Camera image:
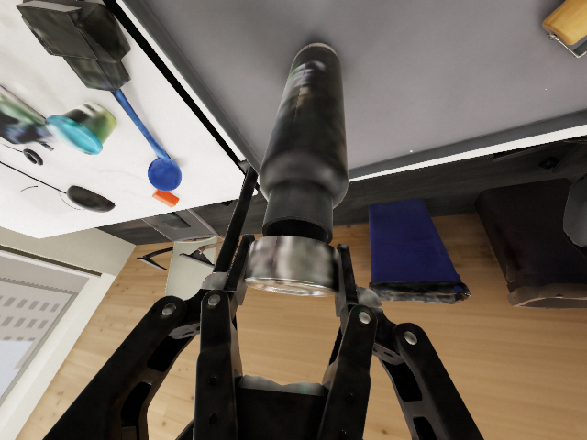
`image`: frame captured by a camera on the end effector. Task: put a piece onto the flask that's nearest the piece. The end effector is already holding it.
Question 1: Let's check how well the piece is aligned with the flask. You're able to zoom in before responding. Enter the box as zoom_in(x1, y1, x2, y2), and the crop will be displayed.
zoom_in(240, 170, 400, 330)
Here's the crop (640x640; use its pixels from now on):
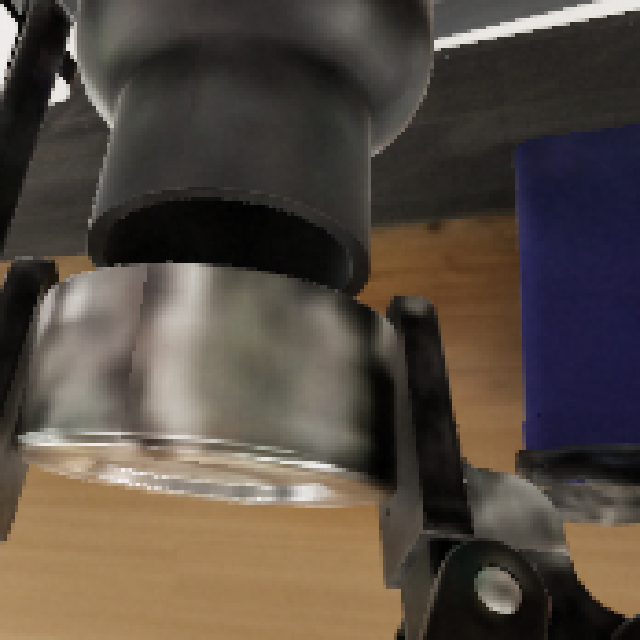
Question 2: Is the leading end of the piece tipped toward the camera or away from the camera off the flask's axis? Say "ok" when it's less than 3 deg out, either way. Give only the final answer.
toward
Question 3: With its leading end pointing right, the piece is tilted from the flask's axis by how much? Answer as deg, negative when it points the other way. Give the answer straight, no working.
-0.6
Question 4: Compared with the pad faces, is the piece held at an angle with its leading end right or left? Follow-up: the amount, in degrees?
right, 0.3 deg
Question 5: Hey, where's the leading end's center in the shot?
(218, 329)
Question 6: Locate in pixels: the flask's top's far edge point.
(219, 324)
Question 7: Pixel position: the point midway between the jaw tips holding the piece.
(220, 293)
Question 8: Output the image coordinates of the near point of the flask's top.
(235, 189)
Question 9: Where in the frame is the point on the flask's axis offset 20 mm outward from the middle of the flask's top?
(213, 380)
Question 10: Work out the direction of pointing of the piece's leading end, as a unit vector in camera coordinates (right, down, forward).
[0.10, -0.89, 0.45]
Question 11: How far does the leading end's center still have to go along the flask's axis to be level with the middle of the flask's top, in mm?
11.4 mm
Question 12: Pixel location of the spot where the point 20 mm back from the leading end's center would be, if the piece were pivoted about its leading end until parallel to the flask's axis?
(203, 454)
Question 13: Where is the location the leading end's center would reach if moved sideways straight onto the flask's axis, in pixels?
(218, 329)
